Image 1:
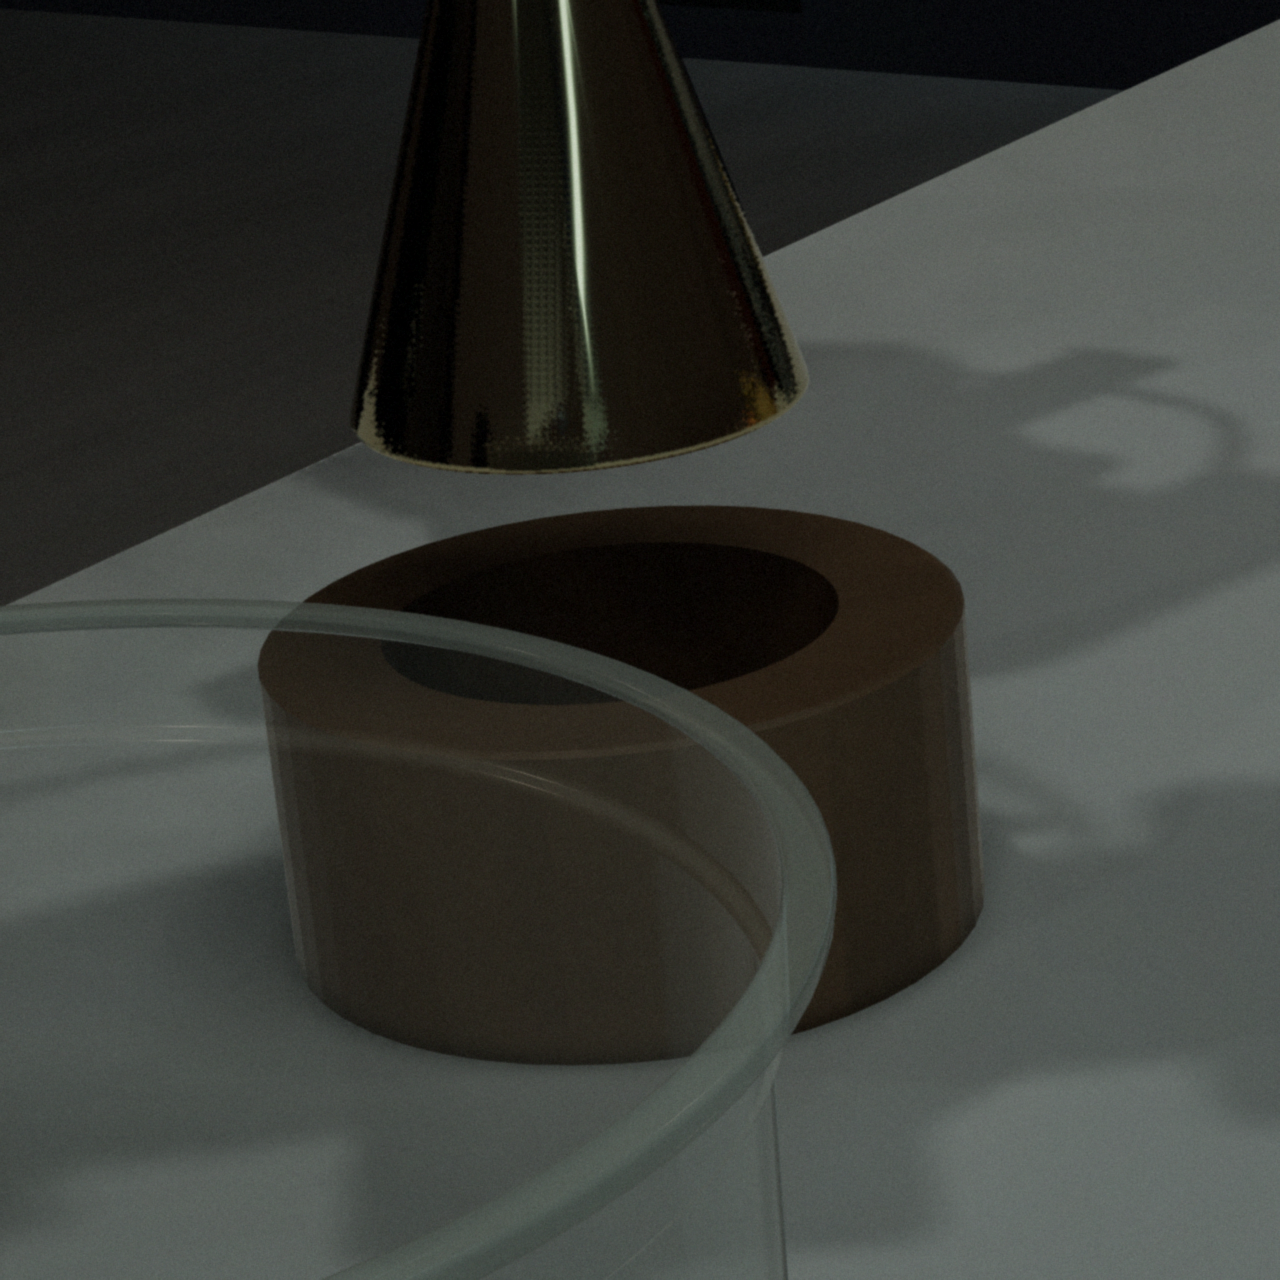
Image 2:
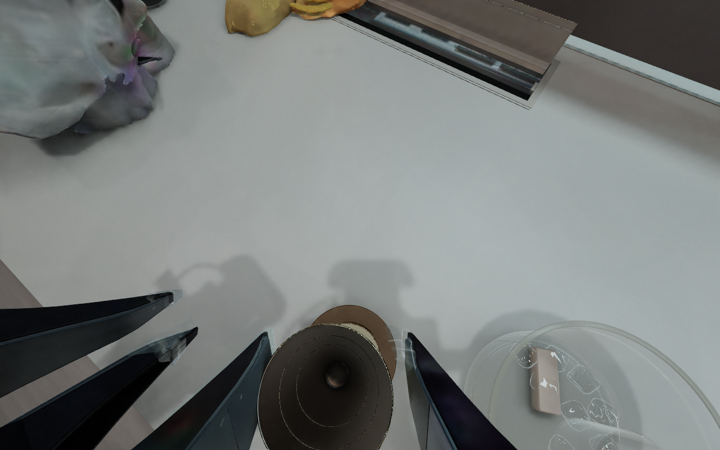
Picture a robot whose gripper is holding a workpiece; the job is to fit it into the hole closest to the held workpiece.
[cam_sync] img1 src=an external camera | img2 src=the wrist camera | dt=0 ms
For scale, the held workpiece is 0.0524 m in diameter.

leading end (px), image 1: [579, 399]
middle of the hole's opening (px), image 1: [609, 619]
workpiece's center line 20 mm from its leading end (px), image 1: [562, 229]
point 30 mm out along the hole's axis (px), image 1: [584, 372]
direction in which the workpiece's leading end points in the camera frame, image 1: [0.09, 0.93, 0.36]
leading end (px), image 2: [346, 359]
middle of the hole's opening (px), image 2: [348, 354]
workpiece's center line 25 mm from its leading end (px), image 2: [344, 362]
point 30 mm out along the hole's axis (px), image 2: [345, 358]
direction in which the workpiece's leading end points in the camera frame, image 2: [0.01, 0.37, 0.93]
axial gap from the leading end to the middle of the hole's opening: 27 mm
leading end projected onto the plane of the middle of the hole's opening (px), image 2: [348, 356]
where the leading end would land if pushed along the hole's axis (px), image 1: [602, 621]

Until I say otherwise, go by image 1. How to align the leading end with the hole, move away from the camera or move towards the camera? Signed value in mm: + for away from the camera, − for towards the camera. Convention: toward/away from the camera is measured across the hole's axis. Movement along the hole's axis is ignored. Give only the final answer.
0

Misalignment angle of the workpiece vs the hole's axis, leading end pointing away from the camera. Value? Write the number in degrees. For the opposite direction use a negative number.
1

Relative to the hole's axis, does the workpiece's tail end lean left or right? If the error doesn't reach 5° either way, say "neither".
neither

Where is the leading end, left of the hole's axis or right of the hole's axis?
left

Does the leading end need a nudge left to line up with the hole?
no

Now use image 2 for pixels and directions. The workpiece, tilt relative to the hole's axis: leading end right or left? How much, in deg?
1° left

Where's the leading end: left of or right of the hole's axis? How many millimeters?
0 mm
